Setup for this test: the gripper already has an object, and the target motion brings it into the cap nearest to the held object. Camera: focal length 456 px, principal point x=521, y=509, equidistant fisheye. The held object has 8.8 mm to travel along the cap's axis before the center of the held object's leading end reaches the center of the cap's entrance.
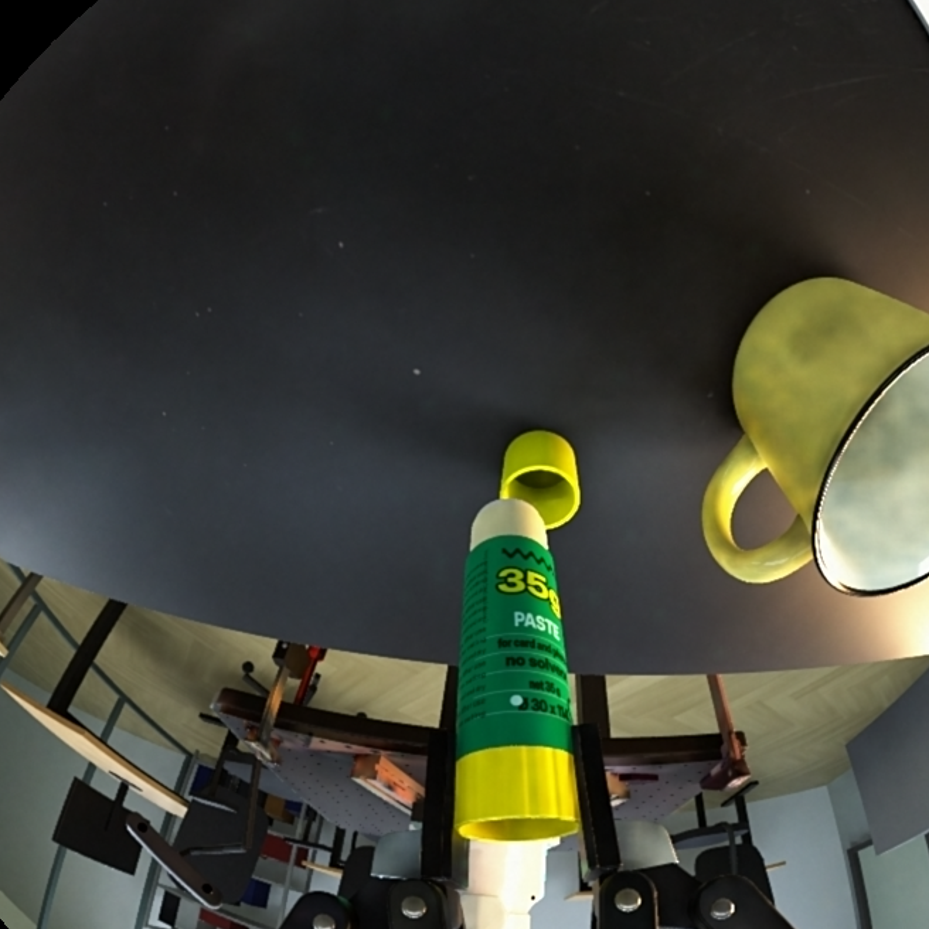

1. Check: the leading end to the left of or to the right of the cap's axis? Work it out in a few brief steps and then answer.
Leading end at x=508, y=523, cap at x=539, y=499
Gap along the axis ≈ 8.8 mm
Pushed straight in, it lands at x=509, y=509
Its miss has a component of 30.2 px to the left
Scale that way ≈ 2.57 px/mm
Offset = 30.2 / 2.57 = 11.8 mm
Answer: Left
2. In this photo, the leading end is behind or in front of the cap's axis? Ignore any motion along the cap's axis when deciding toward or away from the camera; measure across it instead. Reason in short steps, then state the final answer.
Leading end at x=508, y=523, cap at x=539, y=499
Gap along the axis ≈ 8.8 mm
Pushed straight in, it lands at x=509, y=509
Its miss has a component of 11.2 px away from the viewer
Scale that way ≈ 2.04 px/mm
Offset = 11.2 / 2.04 = 5.5 mm
Answer: Behind
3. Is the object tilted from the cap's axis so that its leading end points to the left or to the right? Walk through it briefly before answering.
Leading end at x=508, y=523
50 mm back along its center line: x=511, y=629
If it were straight, that would be at x=499, y=631
The difference has a component of 11.5 px to the right
At about 3.36 px/mm, that's 11.5 / 3.36 = 3.4 mm
Its rear end leans asin(3.4 / 50) = 4° that way, so its leading end points to the left
Answer: Left
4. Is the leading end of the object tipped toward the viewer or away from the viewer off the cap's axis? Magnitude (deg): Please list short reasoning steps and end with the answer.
If it were straight, the object would be seen about 40° from end-on
It's seen about 39° from end-on
Its rear end leans 40 - 39 = 1° toward the viewer, so its leading end points away from the viewer
Answer: Away, 1°
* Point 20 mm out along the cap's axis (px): x=540, y=533
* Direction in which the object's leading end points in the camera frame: [-0.04, -0.61, 0.79]
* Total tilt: 4°
